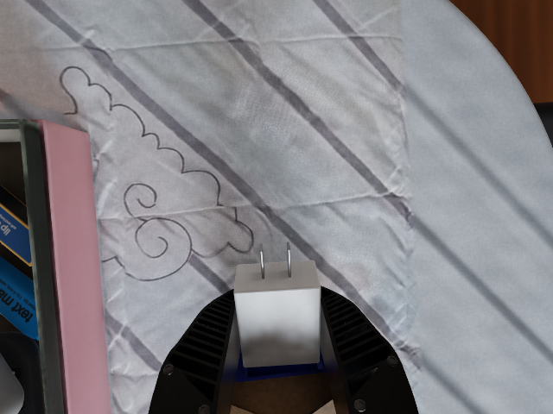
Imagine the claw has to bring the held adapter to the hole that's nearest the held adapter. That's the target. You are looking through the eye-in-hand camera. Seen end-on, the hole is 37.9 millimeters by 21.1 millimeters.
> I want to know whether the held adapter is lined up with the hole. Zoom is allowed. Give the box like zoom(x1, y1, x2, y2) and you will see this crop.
zoom(160, 194, 380, 414)
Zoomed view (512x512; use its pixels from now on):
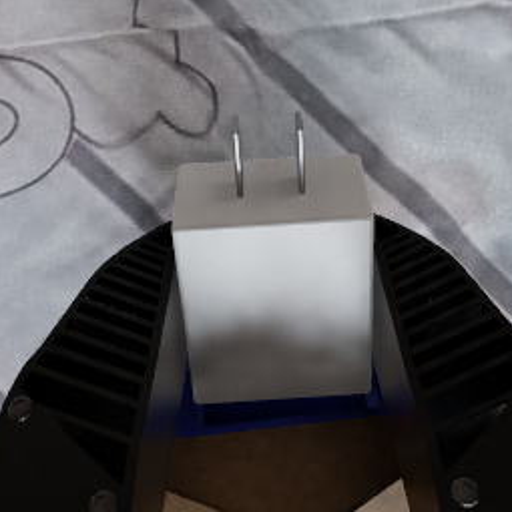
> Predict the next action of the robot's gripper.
Swing the held adapter's tail end 9.1 deg away from the camera, pivoting on its leading end. Turn it 3.1 deg counterclockwise, as seen from its tail end. Then slide it straight in.
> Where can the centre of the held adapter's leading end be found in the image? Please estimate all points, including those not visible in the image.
(281,361)
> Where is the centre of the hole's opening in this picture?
(284,380)
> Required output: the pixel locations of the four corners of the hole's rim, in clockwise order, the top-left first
(198,356), (360,338), (380,406), (197,427)
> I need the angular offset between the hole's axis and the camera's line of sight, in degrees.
48.5 deg
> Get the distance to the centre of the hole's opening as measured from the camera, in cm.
18.6 cm
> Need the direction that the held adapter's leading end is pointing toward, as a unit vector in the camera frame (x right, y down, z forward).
[0.05, 0.90, 0.44]
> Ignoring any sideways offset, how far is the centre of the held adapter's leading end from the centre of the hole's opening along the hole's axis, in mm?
4.8 mm
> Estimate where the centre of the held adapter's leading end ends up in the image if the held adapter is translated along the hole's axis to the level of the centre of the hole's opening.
(282,379)
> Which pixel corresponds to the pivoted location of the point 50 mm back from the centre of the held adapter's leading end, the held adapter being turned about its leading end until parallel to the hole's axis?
(266,153)
